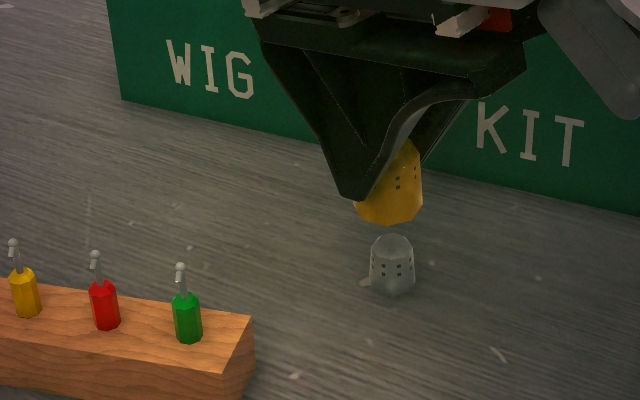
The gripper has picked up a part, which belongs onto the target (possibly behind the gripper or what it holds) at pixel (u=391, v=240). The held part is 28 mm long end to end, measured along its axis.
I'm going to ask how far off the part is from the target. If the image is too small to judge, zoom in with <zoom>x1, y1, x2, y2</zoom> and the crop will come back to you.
<zoom>310, 100, 470, 260</zoom>
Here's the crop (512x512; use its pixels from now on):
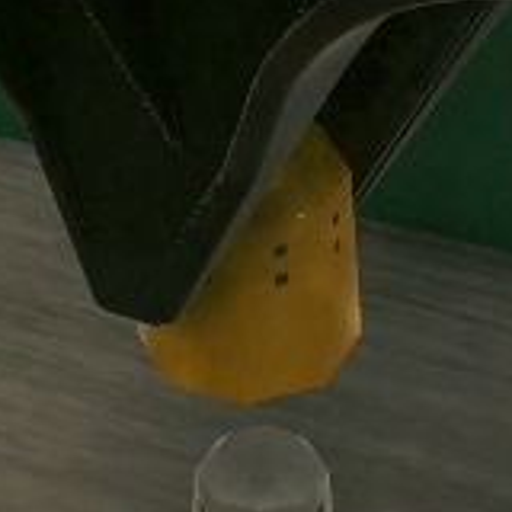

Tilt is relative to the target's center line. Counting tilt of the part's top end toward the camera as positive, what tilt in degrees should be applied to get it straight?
-3.7°

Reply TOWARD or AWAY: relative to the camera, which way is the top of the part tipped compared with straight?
TOWARD

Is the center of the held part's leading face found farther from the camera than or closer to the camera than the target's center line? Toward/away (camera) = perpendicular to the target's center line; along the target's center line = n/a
Closer

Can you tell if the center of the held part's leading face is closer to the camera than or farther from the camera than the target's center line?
Closer
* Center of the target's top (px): [261, 450]
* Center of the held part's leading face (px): [249, 335]
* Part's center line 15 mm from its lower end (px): [246, 236]
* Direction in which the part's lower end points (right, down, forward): [0.06, 0.79, 0.61]
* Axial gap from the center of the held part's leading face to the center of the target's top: 1.8 cm
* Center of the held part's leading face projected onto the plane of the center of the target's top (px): [250, 456]
